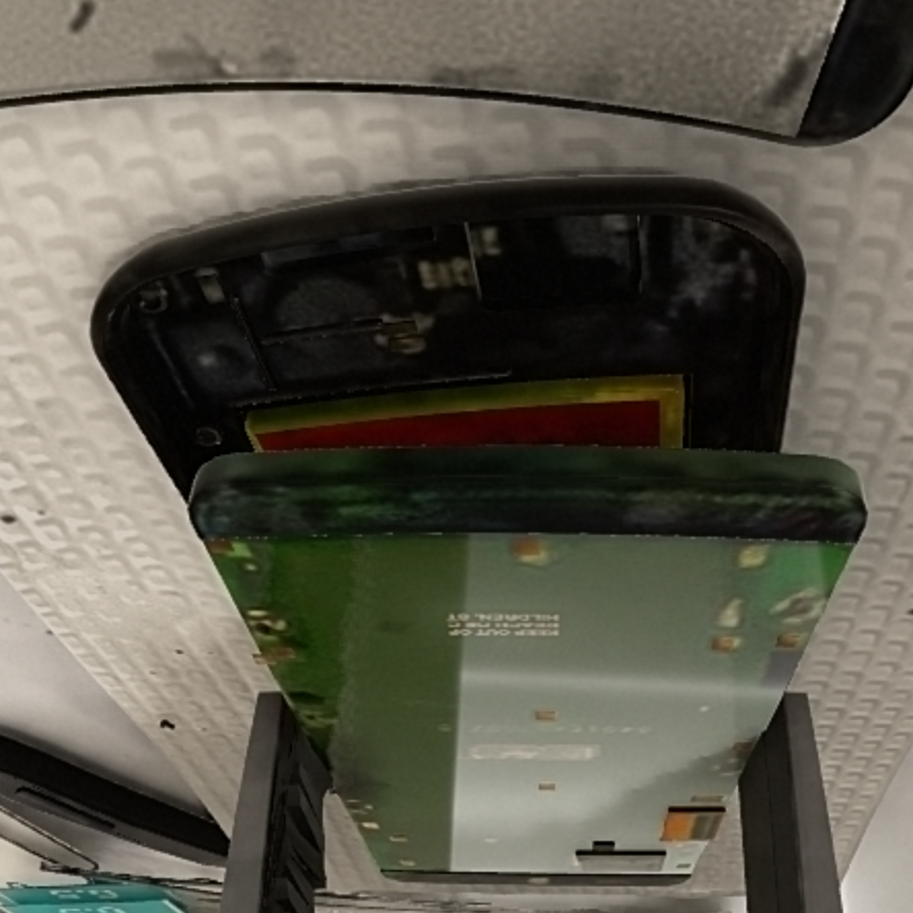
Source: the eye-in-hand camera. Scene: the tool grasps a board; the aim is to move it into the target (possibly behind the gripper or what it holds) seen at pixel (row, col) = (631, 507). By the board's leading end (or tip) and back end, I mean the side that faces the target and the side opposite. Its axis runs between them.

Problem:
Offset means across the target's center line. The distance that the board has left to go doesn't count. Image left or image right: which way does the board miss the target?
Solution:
Image right

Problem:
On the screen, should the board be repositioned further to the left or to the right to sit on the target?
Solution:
It should be repositioned further to the left.

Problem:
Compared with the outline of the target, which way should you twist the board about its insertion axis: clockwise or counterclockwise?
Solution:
Twist it counterclockwise.

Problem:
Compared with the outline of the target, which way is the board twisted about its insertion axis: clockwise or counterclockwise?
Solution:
It's twisted clockwise.

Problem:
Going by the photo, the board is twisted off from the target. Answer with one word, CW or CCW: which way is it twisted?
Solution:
CW

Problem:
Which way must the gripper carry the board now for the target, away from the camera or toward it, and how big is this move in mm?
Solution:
Toward the camera, 12 mm.

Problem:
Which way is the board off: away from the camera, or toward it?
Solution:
away

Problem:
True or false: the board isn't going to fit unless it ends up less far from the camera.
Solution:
True
